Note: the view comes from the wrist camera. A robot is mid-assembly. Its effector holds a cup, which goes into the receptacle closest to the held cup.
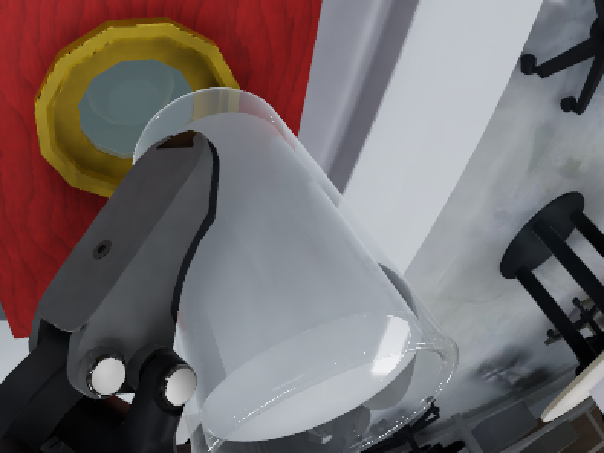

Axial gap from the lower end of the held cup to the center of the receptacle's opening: 5.8 mm
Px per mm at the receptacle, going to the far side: 2.8
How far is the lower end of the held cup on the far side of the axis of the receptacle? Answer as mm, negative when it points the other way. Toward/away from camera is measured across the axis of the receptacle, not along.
16.4
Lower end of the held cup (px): [208, 152]
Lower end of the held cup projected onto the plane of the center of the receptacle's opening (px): [203, 142]
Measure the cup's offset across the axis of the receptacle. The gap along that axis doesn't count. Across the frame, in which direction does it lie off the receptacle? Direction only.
right
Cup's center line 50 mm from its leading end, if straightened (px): [263, 274]
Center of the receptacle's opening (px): [139, 120]
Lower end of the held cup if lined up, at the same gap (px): [142, 131]
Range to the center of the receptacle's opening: 15.8 cm
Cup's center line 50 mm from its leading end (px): [263, 271]
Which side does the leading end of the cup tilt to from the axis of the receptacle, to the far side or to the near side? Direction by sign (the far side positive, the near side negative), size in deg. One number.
1.3
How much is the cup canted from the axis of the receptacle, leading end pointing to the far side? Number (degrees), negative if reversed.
1.3
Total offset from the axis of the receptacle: 23.1 mm
